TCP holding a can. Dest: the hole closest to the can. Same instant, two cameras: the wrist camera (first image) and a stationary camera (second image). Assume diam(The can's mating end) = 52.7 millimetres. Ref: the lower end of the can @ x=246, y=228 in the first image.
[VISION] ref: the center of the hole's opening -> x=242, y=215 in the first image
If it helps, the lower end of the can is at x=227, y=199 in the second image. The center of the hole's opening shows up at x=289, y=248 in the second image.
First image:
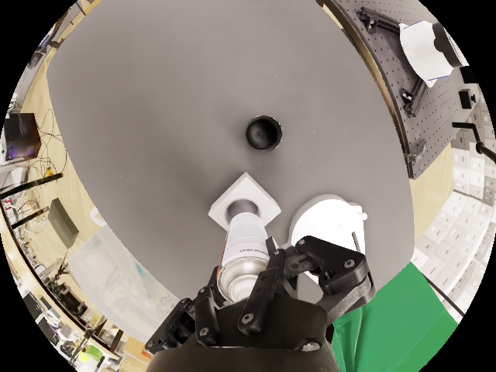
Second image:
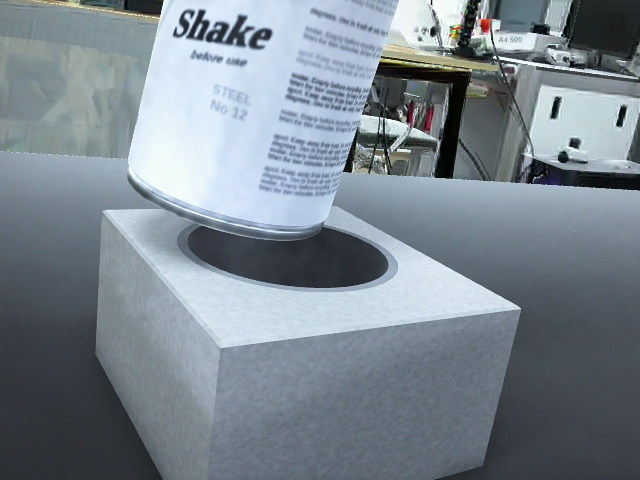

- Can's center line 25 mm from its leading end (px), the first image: x=246, y=234
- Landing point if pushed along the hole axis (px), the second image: x=222, y=240
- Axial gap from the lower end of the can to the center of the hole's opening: 11 mm
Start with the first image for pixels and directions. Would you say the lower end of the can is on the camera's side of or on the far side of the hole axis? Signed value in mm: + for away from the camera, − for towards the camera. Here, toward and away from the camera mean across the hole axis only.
17
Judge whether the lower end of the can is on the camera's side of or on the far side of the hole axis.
Far side
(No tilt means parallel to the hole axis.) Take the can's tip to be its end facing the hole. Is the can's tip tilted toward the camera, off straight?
No.
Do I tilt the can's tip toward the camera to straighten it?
Yes.
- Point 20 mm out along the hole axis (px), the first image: x=243, y=220
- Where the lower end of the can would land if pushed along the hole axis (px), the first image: x=246, y=224
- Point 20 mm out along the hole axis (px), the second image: x=298, y=175
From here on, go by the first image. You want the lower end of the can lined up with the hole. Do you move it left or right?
Left
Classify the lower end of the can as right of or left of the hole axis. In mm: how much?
Right, 4 mm
